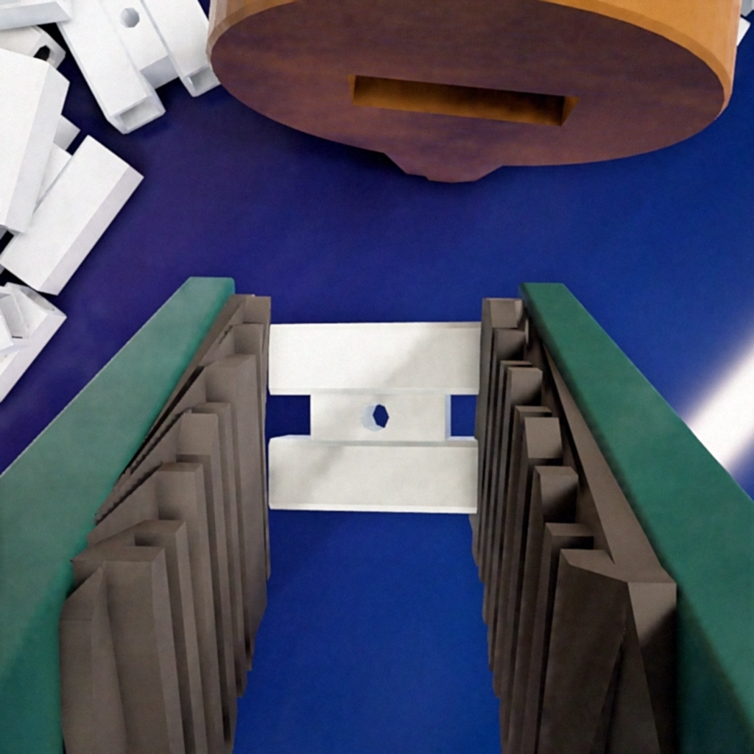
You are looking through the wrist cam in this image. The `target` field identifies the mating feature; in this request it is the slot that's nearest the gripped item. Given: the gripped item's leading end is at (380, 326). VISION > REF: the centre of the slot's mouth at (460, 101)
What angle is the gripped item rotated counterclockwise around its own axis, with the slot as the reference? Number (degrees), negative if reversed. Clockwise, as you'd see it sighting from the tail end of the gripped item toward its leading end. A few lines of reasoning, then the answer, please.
Across its leading end, its midline runs from (280, 327) to (484, 324)
Matched to the slot, that would run from (277, 326) to (483, 325)
So it's rolled about 8° counterclockwise
=> 8

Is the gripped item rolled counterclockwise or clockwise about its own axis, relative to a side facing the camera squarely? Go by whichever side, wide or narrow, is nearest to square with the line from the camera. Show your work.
Across its leading end, its midline runs from (280, 327) to (484, 324)
Square to the camera, that would run from (277, 326) to (483, 326)
So it's rolled about 9° counterclockwise
=> Counterclockwise

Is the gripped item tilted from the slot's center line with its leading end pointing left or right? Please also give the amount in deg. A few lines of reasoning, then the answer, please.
Leading end at (380, 326)
10 mm back along its center line: (380, 429)
If it were straight, that would be at (369, 428)
The difference has a component of 11.2 px right
At about 10.33 px/mm, that's 11.2 / 10.33 = 1.1 mm
Its tail end leans asin(1.1 / 10) = 6° that way, so its leading end points left
=> 6° left

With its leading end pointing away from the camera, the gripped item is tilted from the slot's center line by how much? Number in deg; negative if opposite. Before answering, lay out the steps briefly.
If it were straight, the gripped item would be seen about 87° from end-on
It's seen about 86° from end-on
Its tail end leans 87 - 86 = 1° towards the camera, so its leading end points away from the camera
=> 1

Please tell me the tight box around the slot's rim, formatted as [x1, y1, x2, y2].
[347, 74, 580, 126]

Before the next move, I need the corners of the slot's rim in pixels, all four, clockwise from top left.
(347, 74), (580, 97), (561, 126), (352, 105)

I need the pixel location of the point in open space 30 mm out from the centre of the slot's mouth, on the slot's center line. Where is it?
(426, 410)

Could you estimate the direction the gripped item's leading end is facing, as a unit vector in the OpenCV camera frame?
[0.00, -1.00, 0.02]

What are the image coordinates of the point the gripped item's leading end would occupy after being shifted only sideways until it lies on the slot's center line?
(435, 331)

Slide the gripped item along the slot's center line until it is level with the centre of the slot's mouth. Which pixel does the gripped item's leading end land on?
(405, 95)

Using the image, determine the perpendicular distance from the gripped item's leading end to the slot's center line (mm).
5.3
